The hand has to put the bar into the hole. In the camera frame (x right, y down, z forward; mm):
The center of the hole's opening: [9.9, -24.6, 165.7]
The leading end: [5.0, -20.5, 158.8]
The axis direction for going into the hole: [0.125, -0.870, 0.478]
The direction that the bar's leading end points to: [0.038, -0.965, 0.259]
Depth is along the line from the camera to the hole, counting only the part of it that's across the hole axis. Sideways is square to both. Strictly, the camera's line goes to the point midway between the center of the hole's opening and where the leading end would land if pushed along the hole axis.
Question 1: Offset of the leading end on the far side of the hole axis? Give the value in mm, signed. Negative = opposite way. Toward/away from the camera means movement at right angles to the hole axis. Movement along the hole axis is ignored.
-3.9

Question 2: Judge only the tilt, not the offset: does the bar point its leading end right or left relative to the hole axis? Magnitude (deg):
left, 5.3°

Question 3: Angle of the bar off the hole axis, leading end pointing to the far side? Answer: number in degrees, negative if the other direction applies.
-13.6

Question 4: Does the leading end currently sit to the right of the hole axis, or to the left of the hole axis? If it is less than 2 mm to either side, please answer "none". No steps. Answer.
left
